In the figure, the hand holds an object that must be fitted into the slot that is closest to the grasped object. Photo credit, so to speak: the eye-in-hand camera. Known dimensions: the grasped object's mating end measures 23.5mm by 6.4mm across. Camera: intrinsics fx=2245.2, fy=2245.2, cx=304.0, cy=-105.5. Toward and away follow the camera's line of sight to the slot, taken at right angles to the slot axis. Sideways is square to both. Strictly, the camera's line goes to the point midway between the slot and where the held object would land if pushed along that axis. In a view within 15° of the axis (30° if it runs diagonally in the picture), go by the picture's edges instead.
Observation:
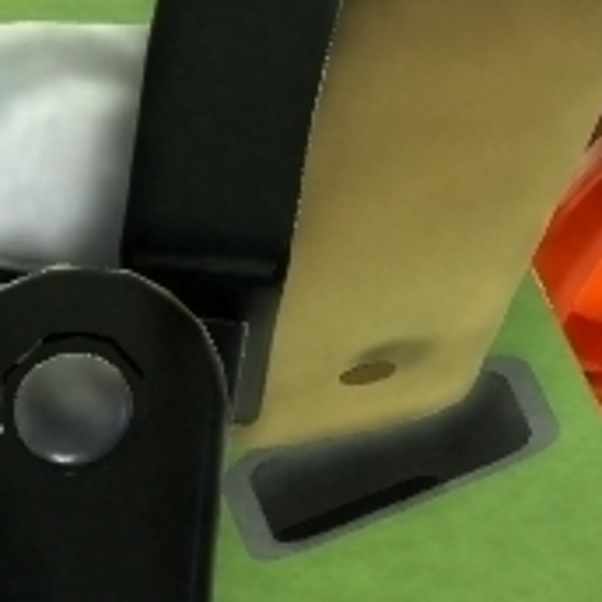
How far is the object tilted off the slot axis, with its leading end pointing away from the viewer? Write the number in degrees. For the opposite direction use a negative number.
-1

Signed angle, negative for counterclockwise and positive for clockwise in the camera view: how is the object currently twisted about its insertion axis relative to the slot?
12°

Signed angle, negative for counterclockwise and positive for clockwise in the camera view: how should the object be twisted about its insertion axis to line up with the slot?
-12°

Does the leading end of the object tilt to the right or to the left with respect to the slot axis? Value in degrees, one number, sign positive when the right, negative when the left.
1

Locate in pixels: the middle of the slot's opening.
(391, 453)

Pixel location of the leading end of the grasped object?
(322, 402)

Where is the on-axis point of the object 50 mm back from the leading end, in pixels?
(407, 158)

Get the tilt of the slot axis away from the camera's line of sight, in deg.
18°

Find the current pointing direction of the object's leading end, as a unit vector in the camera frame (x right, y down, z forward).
[-0.10, 0.51, 0.85]

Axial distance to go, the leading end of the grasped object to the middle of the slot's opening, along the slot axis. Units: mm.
12.9 mm

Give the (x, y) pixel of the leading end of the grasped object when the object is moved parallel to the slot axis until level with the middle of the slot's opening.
(306, 445)
